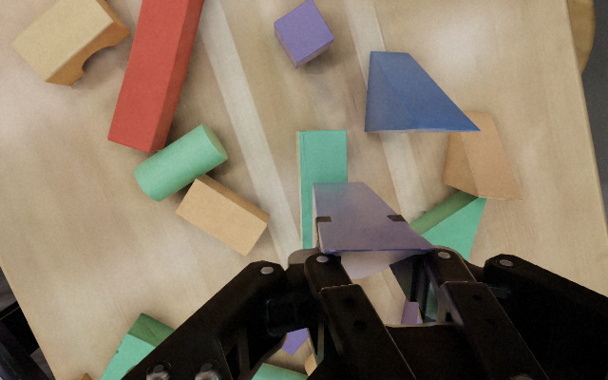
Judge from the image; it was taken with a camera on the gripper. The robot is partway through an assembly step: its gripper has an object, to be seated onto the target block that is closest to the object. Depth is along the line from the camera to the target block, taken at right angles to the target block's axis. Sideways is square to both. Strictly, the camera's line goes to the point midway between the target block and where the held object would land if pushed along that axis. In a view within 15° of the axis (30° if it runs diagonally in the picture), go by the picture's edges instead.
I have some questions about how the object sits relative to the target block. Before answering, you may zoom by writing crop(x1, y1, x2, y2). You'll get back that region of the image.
crop(190, 60, 500, 370)
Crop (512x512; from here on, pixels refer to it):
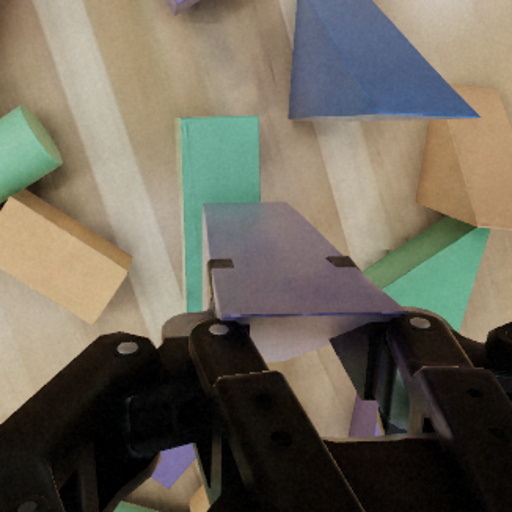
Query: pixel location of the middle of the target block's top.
(223, 275)
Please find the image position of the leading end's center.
(243, 283)
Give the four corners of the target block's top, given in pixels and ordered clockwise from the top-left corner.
(179, 116), (260, 114), (262, 419), (188, 423)
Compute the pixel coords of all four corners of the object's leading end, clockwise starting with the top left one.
(201, 202), (286, 201), (282, 360), (201, 362)
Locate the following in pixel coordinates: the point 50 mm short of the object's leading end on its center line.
(260, 321)
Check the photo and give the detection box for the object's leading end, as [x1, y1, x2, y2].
[201, 201, 286, 362]
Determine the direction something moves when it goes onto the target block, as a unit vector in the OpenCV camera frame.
[-0.05, -0.16, 0.99]
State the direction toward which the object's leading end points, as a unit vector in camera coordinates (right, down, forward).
[-0.04, -0.17, 0.98]
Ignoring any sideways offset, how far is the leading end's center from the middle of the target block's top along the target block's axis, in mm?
Hard to tell at this size: about 0 to 26 mm. A closer look would settle it.
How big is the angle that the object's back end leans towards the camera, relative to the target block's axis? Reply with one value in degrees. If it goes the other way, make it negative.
0
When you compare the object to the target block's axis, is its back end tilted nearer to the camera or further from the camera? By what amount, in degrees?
0°
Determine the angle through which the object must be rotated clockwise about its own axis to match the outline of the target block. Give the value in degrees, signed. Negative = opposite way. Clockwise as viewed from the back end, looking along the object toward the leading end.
-1
